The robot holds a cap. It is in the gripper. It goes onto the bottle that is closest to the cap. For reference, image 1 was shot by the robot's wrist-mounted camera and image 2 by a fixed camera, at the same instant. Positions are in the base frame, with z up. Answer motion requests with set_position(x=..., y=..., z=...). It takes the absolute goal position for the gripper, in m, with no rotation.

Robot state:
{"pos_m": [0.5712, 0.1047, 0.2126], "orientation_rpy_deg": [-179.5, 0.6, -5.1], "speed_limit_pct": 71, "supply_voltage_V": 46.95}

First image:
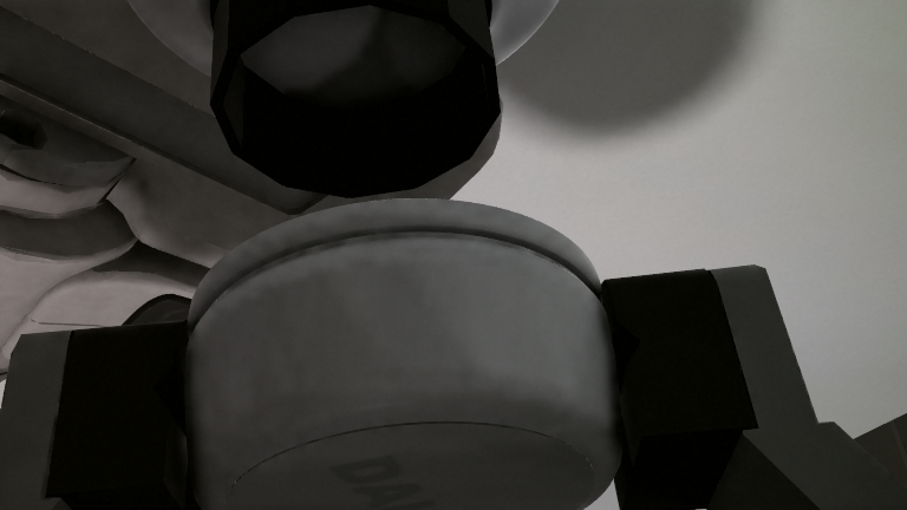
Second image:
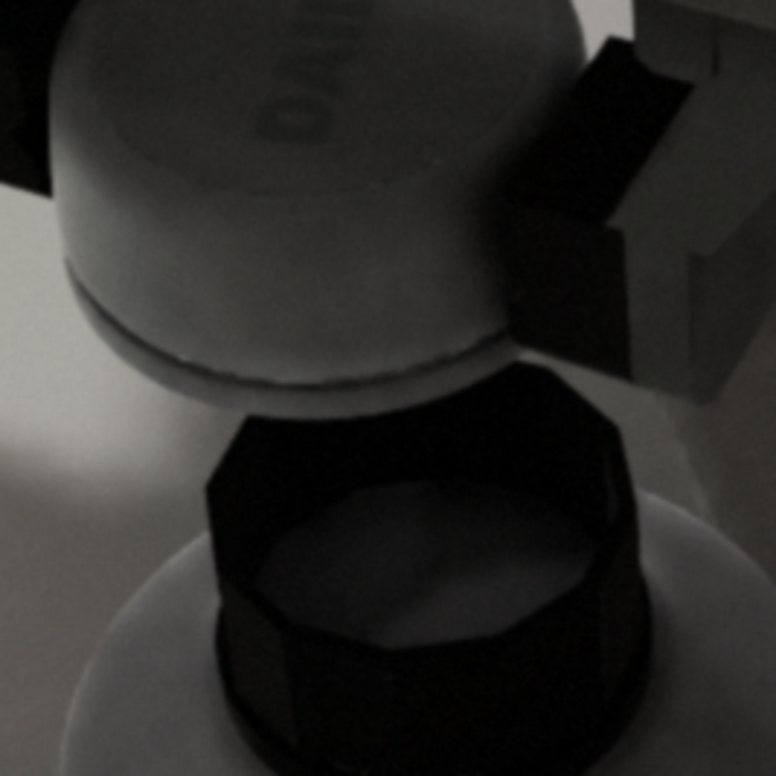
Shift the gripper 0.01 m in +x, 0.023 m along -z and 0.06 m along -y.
set_position(x=0.5812, y=0.0447, z=0.1896)
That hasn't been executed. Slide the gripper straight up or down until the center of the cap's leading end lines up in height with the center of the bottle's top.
set_position(x=0.5712, y=0.1047, z=0.1807)
